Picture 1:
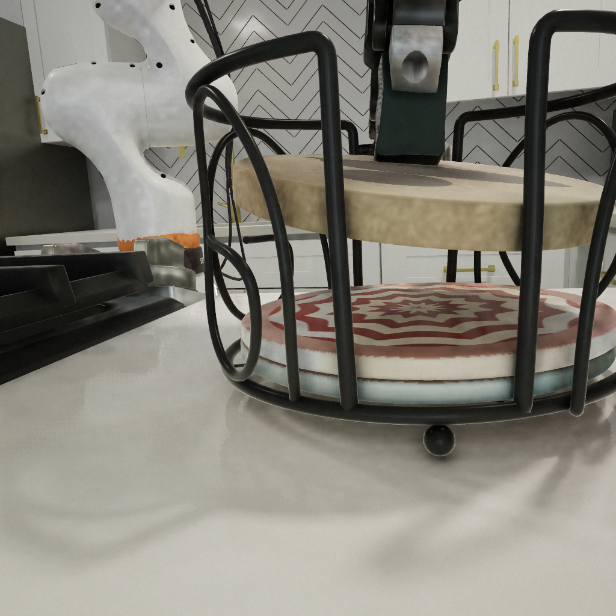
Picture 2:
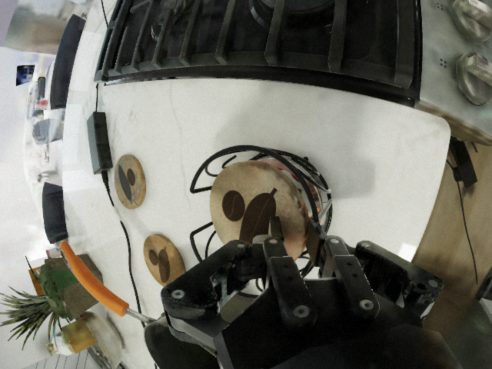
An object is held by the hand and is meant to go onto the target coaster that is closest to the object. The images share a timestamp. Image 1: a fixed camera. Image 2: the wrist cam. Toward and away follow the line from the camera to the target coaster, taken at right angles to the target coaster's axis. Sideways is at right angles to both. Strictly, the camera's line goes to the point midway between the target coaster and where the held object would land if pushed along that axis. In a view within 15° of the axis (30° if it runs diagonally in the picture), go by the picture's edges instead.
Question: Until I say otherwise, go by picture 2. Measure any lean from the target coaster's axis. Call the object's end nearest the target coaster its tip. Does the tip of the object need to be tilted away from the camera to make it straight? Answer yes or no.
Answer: yes

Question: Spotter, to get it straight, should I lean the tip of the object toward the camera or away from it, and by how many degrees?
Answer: Away from the camera, 12°
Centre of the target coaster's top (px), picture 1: [418, 307]
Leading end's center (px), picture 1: [412, 206]
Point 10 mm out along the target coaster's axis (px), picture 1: [417, 273]
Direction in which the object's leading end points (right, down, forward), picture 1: [-0.06, 0.94, 0.35]
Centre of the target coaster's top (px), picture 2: [269, 210]
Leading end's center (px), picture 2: [256, 217]
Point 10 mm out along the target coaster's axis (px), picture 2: [265, 213]
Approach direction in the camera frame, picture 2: [0.48, -0.12, 0.87]
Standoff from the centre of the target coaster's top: 28.7 mm
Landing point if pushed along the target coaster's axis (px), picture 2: [269, 209]
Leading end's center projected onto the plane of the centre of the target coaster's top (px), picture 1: [414, 307]
